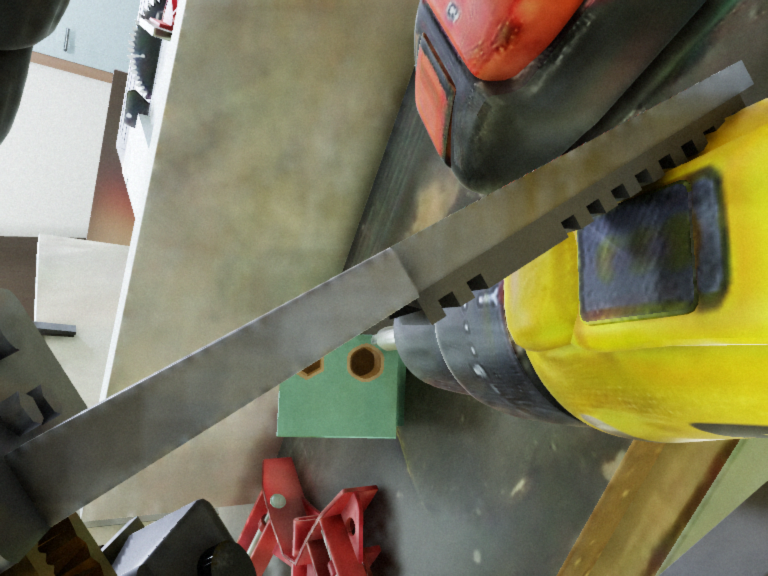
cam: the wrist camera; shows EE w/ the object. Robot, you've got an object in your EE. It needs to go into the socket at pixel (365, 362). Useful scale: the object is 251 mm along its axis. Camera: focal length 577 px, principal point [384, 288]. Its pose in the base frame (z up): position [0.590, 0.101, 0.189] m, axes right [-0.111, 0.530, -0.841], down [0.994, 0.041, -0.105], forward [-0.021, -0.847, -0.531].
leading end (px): [372, 340]
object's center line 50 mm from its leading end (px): [417, 333]
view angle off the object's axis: 19.3°
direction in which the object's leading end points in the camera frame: [-0.35, 0.14, 0.93]

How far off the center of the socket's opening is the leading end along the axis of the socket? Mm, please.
Hard to tell from nearly end-on: probably 0 to 13 mm. A look from the side would help.
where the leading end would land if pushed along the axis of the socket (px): [371, 341]

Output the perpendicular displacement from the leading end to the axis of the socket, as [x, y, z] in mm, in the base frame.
[9.7, 0.1, 1.9]

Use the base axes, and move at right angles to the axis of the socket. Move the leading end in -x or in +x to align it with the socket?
+x

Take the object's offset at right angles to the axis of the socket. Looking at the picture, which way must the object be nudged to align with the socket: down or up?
Down

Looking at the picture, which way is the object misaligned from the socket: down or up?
Up

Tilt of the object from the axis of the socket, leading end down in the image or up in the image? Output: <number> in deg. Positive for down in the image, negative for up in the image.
2.2

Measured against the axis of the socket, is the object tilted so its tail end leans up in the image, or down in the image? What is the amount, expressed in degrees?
up, 2.2°

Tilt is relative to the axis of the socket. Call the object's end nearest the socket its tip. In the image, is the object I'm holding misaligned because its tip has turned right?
No

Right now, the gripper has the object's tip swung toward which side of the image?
Left

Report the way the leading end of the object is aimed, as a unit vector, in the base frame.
[0.16, -0.96, -0.22]

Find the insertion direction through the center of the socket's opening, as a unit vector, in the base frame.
[0.10, -0.90, -0.43]
